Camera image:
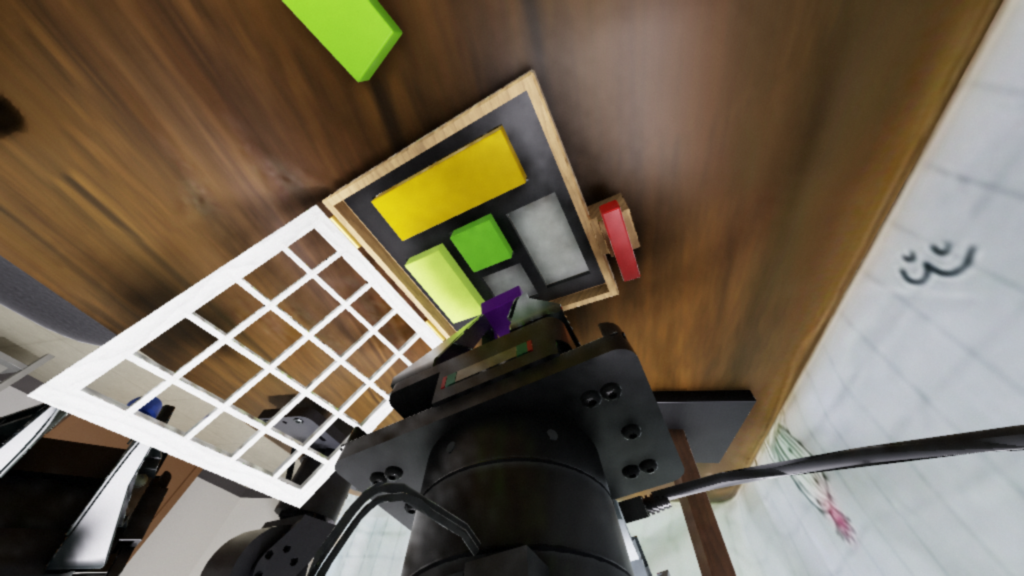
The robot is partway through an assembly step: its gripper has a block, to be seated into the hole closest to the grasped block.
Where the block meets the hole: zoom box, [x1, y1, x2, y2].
[440, 240, 550, 350]
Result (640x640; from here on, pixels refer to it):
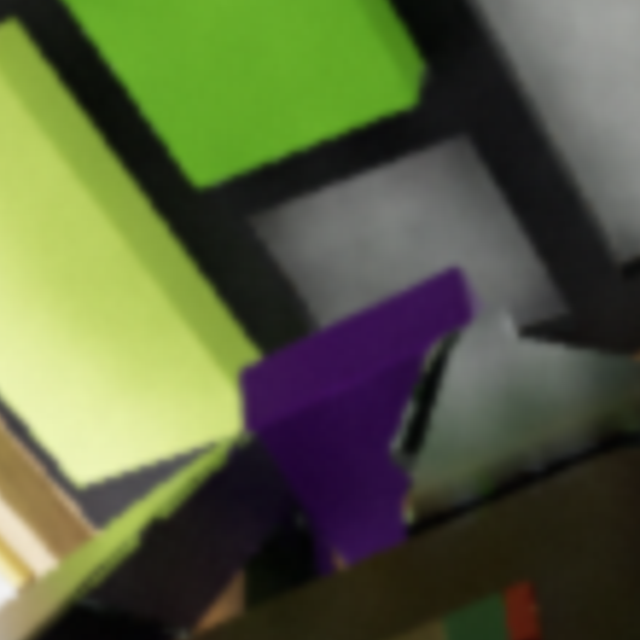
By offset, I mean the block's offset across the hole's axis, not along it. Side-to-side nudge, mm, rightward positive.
-1.3 mm
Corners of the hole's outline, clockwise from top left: [232, 223], [466, 132], [580, 326], [357, 401]
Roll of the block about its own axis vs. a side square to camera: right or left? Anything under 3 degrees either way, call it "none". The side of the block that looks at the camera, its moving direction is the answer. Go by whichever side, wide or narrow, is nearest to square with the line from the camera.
Left
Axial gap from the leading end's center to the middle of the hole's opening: 13.7 mm
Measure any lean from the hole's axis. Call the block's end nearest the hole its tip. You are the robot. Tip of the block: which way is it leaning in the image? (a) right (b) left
b
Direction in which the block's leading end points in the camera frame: [-0.11, -0.59, 0.80]
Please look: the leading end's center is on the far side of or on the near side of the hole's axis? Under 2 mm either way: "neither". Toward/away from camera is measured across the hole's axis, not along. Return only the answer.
Far side
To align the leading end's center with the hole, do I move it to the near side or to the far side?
Near side
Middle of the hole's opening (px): [408, 275]
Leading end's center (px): [403, 396]
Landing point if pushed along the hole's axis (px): [414, 318]
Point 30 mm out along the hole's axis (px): [383, 457]
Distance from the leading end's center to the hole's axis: 6.4 mm
